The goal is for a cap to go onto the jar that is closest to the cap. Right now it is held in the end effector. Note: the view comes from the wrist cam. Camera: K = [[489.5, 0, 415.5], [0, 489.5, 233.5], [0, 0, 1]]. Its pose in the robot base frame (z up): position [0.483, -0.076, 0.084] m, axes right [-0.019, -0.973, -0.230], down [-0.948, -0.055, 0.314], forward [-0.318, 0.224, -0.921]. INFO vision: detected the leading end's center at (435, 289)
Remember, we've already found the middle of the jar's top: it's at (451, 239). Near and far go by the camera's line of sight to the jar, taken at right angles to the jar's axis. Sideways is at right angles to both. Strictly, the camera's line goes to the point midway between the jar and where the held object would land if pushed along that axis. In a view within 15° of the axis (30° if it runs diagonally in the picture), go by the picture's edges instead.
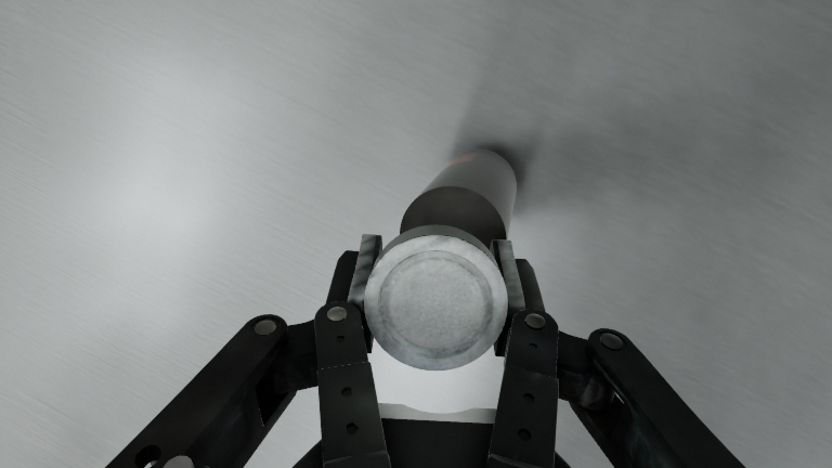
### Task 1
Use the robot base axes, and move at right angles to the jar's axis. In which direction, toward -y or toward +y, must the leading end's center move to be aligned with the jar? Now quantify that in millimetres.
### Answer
+y, 1.0 mm

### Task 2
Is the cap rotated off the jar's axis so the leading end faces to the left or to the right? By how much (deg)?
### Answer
left, 8.6°

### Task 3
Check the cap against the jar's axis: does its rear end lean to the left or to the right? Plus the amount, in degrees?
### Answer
right, 8.6°

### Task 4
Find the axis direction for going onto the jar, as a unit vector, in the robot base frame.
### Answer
[0.00, 0.00, -1.00]

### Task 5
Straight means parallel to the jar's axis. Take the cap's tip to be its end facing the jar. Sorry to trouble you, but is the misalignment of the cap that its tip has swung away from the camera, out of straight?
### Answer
Yes

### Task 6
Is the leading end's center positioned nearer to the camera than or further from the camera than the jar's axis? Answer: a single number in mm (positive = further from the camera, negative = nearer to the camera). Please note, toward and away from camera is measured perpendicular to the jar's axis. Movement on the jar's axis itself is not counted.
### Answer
+2.8

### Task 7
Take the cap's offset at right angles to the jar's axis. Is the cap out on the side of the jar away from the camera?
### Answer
Yes

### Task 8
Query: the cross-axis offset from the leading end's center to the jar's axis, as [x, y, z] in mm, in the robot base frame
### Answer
[3.5, 1.0, 0.0]

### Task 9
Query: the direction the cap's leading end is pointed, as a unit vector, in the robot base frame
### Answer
[-0.08, 0.20, -0.98]

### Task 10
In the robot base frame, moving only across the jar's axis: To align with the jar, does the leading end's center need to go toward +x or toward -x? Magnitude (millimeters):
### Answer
+x, 3.5 mm

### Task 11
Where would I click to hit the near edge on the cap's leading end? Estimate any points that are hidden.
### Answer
(462, 230)

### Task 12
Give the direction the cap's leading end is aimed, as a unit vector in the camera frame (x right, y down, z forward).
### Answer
[0.03, -0.25, 0.97]

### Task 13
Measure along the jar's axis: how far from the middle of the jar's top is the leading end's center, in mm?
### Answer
37.0 mm

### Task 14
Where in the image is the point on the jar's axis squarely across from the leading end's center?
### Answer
(432, 278)

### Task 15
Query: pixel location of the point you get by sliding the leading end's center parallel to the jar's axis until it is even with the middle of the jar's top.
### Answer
(454, 248)

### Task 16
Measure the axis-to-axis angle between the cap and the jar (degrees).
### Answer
12.2°
